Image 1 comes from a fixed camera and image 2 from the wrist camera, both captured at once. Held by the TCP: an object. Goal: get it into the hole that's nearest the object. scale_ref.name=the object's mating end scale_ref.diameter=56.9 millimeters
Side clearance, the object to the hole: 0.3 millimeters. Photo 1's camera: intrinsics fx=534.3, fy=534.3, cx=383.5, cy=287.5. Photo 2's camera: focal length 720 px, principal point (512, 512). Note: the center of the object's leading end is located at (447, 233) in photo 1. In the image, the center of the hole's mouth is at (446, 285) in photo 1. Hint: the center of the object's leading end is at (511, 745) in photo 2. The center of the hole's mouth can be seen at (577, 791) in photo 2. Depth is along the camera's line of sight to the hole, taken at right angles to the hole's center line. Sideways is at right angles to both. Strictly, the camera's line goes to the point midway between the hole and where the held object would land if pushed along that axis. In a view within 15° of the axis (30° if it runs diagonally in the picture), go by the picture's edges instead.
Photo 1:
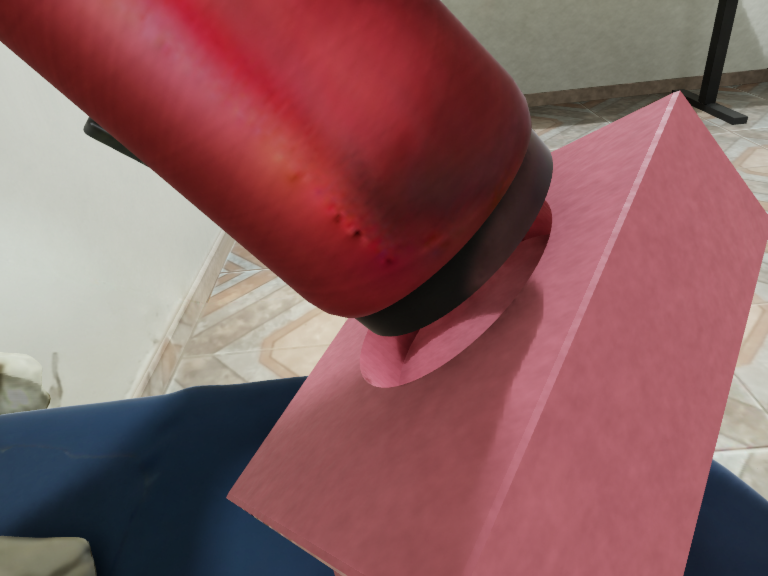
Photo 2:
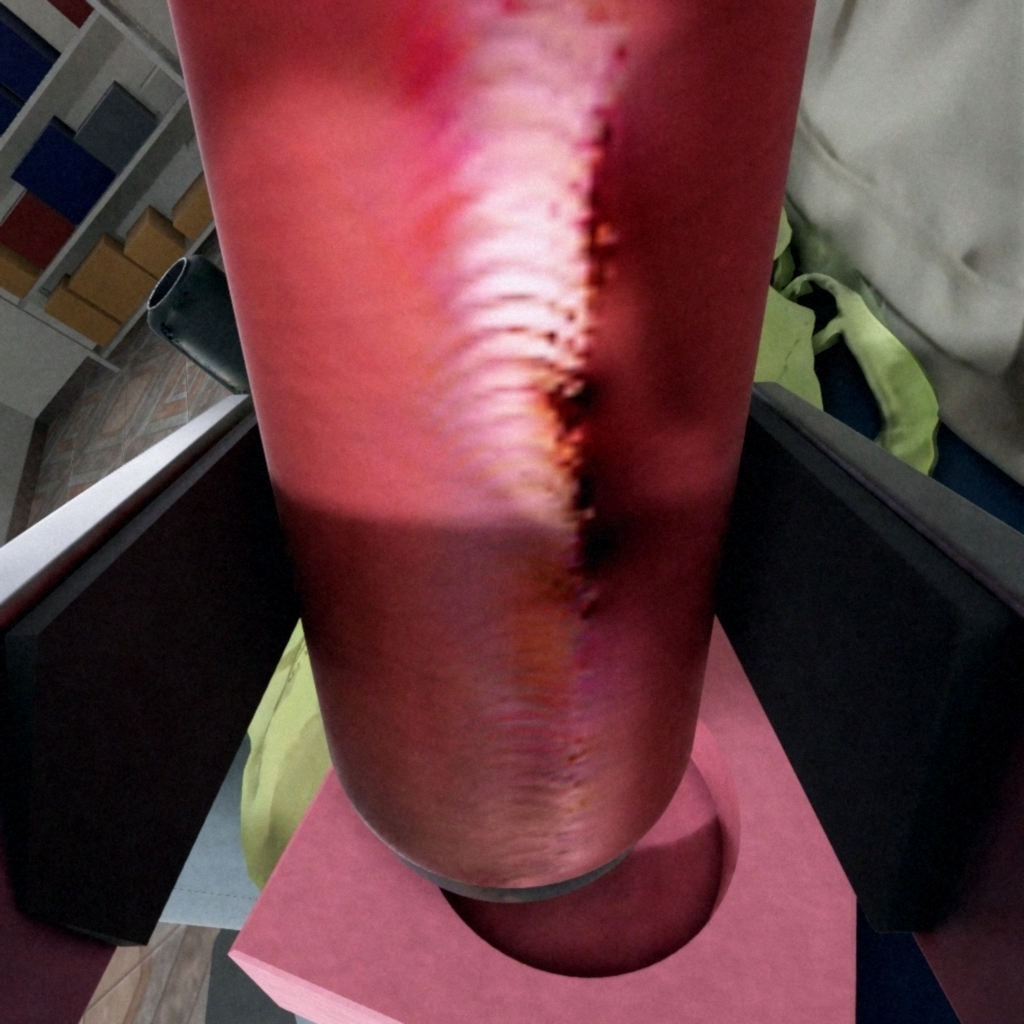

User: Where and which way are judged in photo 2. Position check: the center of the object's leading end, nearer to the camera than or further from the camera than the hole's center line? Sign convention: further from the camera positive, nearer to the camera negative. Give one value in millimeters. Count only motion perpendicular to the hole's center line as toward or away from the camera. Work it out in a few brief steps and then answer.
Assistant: Photo 2: leading end at (511, 745), hole at (577, 791)
Photo 1: leading end at (447, 233), hole at (446, 285)
Let g be the gap along the axis, d the offset away from photo 2's camera, and s the offset to the right in photo 2
s ≈ -12.2 mm
In photo 2 it looks 4.8 mm out along the axis: 0.41 g + 0.91 d + 0.1 s = 4.8
In photo 1 it looks 7.4 mm out along the axis: 0.93 g - 0.26 d + 0.27 s = 7.4
Solving: g = 11.9 mm, d = 1.3 mm
Answer: +1.3
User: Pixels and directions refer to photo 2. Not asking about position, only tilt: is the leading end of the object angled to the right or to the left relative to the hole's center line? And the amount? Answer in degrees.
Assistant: 2° right
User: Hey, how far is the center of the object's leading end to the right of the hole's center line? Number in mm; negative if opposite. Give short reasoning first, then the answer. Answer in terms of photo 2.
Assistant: Leading end at (511, 745), hole at (577, 791)
Gap along the axis ≈ 11.9 mm
Pushed straight in, it lands at (511, 776)
Its miss has a component of 67.7 px to the left
Scale that way ≈ 5.53 px/mm
Offset = 67.7 / 5.53 = 12.2 mm
Answer: -12.2
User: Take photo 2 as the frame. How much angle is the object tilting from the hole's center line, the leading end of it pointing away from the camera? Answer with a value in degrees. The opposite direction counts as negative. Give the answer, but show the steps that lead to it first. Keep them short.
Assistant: If it were straight, the object would be seen about 27° from end-on
It's seen about 32° from end-on
Its rear end leans 32 - 27 = 5° further from the camera, so its leading end points nearer to the camera
Answer: -5
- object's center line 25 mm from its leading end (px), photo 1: (359, 150)
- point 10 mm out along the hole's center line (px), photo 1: (417, 256)
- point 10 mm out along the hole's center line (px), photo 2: (582, 766)
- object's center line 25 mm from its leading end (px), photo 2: (509, 651)
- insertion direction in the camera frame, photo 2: [-0.01, 0.70, 0.71]
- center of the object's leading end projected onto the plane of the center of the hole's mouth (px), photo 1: (483, 271)
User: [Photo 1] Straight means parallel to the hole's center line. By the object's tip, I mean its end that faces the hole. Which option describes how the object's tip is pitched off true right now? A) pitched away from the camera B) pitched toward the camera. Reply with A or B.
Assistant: A
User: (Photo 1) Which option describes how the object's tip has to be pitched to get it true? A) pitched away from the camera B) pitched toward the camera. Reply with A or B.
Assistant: B
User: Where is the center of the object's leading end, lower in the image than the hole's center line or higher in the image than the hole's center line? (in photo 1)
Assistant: higher
